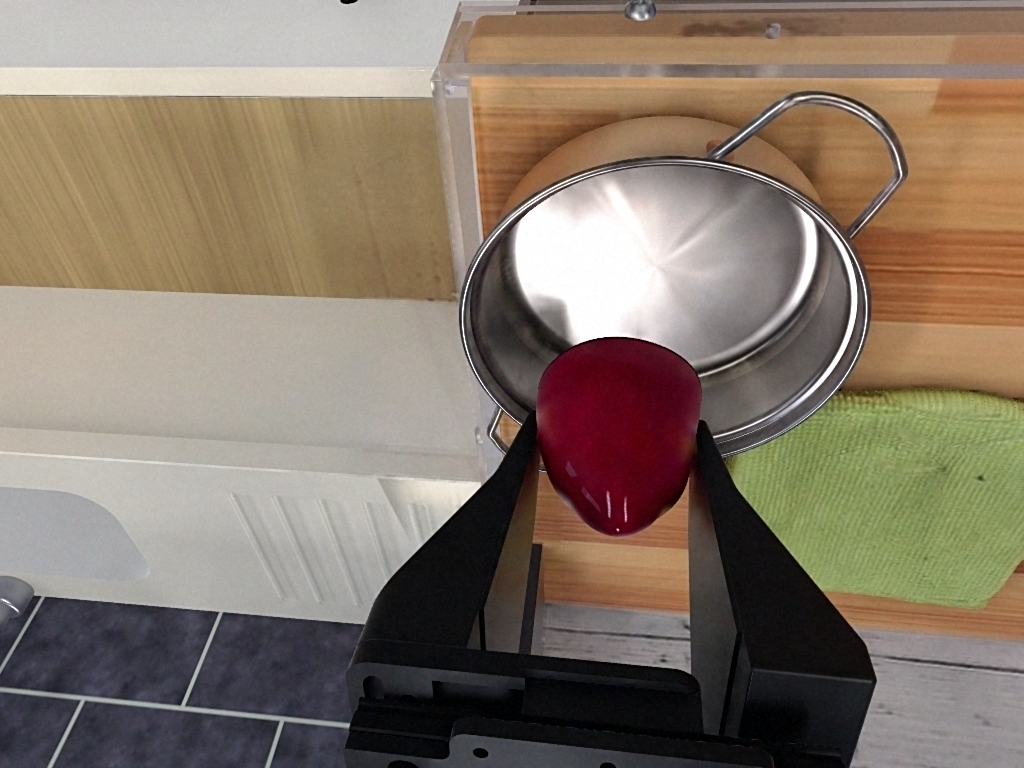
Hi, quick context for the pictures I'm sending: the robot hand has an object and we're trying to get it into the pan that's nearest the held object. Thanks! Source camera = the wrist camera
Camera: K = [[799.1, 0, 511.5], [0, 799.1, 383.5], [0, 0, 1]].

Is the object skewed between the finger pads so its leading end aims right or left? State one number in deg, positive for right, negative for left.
0

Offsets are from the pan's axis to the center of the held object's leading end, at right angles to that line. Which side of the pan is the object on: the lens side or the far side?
the far side

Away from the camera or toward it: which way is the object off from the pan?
away

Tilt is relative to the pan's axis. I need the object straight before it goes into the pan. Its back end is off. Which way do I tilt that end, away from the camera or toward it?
Away from the camera.

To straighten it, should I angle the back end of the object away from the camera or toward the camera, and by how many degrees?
Away from the camera, 4 degrees

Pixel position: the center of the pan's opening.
(655, 340)

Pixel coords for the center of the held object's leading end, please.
(618, 397)

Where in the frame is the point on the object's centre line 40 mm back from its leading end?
(613, 517)

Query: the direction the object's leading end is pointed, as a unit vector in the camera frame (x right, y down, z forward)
[0.13, -0.66, 0.74]

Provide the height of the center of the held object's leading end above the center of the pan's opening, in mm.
2 mm

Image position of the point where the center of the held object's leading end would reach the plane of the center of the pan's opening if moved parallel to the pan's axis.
(619, 391)

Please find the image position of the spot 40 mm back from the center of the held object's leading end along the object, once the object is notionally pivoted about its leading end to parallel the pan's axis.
(614, 524)
